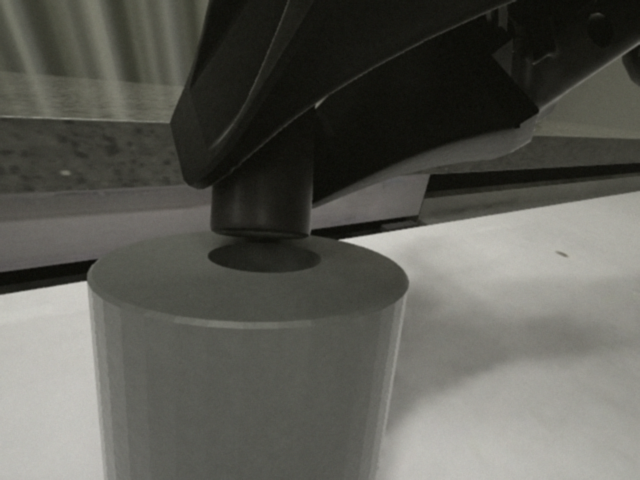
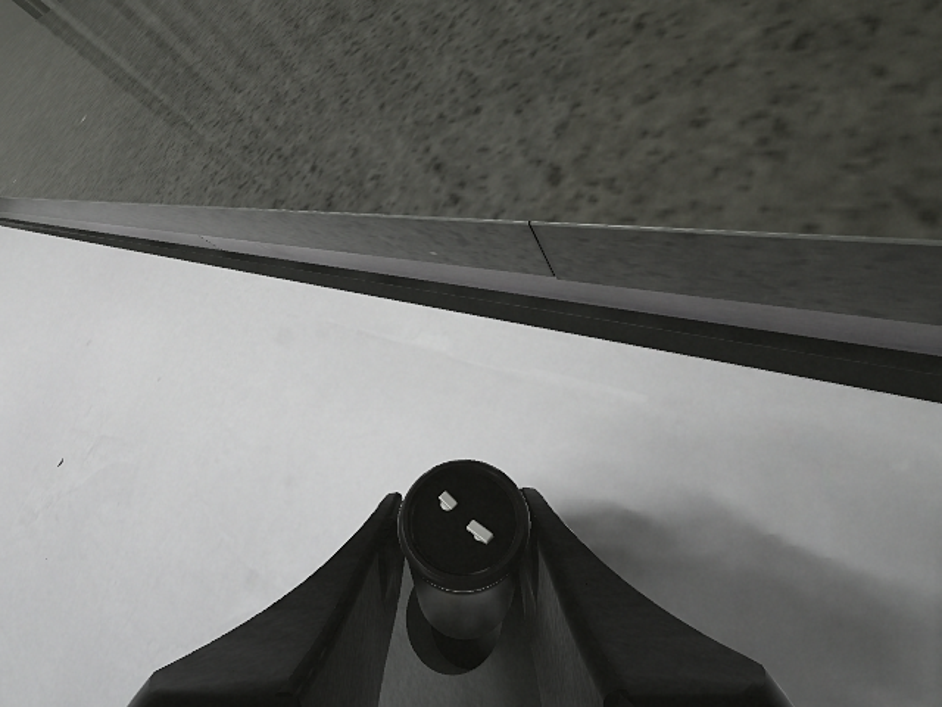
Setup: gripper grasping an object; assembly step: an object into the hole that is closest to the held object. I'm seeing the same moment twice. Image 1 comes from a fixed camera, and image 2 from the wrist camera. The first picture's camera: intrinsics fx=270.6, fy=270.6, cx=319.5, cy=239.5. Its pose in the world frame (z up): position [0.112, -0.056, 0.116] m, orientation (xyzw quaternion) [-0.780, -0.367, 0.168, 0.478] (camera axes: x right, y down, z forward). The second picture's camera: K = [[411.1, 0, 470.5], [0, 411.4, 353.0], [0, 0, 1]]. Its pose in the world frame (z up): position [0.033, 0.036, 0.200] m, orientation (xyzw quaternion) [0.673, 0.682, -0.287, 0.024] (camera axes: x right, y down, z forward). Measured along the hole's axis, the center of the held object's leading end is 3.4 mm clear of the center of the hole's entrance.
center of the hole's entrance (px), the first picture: (266, 254)
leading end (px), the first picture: (261, 235)
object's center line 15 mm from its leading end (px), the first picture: (264, 184)
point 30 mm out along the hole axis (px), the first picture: (272, 133)
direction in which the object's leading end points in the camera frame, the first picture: [-0.04, 1.00, -0.07]
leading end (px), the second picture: (465, 584)
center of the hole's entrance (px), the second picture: (453, 612)
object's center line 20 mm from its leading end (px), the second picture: (464, 557)
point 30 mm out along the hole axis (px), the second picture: (424, 605)
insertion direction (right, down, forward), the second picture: [0.19, 0.56, 0.80]
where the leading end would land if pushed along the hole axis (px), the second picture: (467, 585)
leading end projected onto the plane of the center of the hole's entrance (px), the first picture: (261, 247)
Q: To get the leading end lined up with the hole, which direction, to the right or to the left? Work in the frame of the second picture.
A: left
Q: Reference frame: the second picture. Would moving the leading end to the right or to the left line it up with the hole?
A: left
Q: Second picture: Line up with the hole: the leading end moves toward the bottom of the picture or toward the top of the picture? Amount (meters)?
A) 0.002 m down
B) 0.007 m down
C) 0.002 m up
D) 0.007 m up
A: B
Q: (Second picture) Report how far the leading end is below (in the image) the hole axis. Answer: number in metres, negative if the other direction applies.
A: -0.007
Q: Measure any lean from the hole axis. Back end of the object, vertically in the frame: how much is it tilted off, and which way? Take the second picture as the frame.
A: 11°, up
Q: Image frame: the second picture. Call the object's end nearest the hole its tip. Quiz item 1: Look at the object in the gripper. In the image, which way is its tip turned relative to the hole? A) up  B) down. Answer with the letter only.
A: B
